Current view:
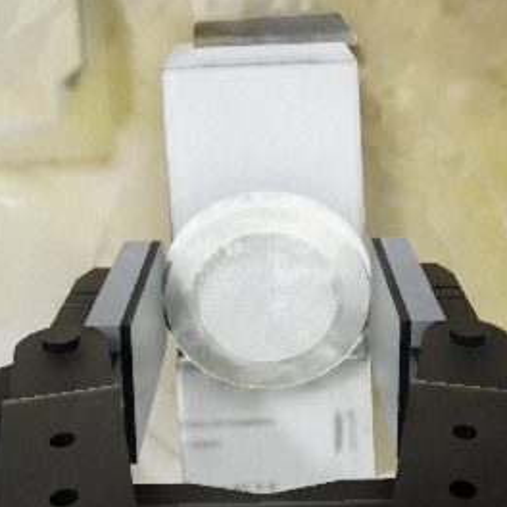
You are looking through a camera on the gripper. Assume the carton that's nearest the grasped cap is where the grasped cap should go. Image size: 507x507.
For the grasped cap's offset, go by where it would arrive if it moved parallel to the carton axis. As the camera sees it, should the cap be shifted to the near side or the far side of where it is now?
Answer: the near side
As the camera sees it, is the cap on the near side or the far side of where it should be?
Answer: the far side
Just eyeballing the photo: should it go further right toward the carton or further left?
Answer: It should go further right.
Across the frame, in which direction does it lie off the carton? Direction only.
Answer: left
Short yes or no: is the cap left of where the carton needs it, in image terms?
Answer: Yes
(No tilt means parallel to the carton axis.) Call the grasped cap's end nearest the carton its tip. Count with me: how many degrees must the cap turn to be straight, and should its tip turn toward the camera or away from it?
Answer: 5 degrees, away from the camera.
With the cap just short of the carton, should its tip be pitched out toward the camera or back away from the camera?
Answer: Back away from the camera
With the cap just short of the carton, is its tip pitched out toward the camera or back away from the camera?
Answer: Out toward the camera
